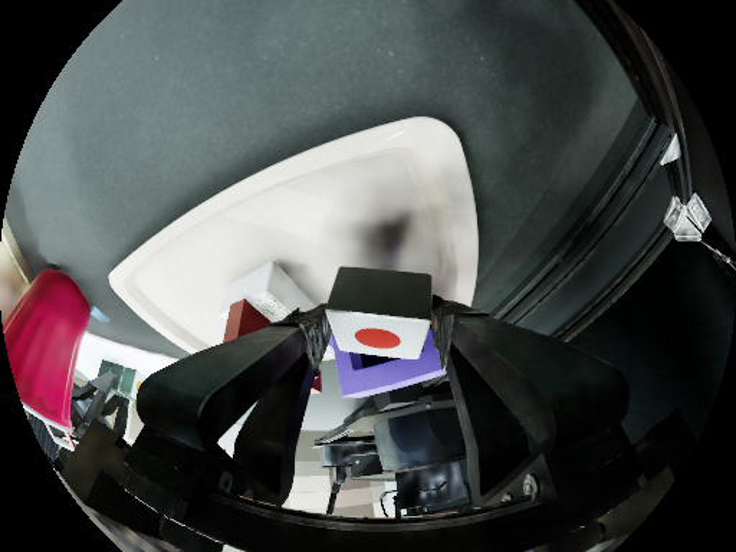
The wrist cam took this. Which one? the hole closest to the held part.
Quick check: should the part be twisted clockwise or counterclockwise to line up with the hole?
counterclockwise
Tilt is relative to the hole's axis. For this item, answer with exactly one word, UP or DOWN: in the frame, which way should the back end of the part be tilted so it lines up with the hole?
DOWN
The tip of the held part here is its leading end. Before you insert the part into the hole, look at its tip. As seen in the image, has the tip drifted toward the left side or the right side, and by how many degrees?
The left side, 11 degrees
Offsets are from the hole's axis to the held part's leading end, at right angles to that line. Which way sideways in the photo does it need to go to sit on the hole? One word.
left
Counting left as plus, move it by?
1.9 mm
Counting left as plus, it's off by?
-1.9 mm
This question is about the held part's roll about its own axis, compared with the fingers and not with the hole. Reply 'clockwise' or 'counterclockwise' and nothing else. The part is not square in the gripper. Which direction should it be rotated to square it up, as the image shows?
counterclockwise
